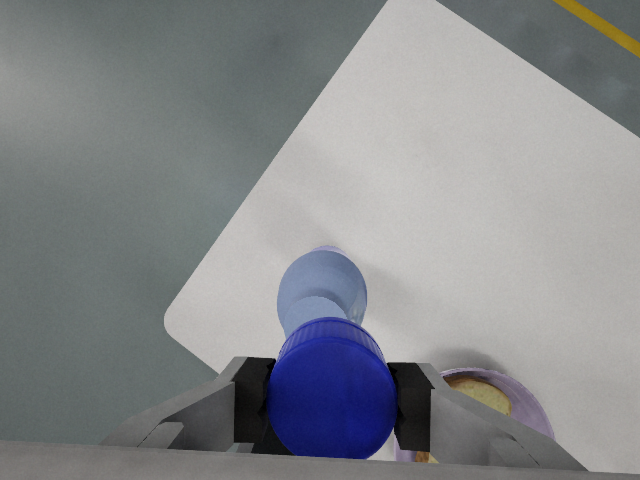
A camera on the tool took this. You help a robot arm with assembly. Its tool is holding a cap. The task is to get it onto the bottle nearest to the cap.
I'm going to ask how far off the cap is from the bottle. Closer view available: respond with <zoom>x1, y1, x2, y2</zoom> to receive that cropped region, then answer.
<zoom>240, 240, 480, 480</zoom>
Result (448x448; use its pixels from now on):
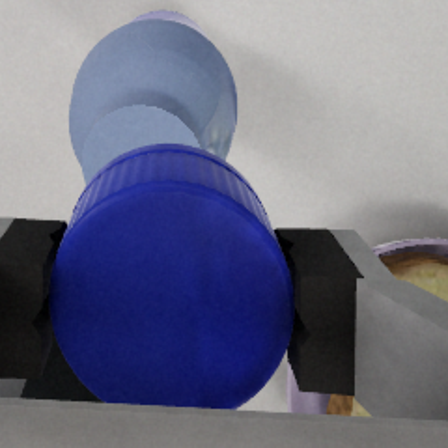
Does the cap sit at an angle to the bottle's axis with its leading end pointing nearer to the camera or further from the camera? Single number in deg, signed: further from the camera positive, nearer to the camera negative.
1
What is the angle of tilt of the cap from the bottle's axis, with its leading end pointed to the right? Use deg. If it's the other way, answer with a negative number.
0
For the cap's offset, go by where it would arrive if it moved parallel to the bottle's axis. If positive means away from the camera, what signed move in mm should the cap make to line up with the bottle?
-1 mm
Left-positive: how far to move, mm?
8 mm
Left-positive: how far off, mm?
-8 mm
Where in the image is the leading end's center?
[169, 243]
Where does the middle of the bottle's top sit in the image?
[142, 166]
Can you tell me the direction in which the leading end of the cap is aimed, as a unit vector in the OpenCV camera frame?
[0.05, 0.01, 1.00]
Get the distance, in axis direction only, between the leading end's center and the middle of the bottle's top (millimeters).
33
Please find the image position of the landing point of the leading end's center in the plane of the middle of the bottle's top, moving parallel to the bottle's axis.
[169, 175]
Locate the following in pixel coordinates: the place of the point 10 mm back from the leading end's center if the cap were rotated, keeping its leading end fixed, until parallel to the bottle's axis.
[168, 275]
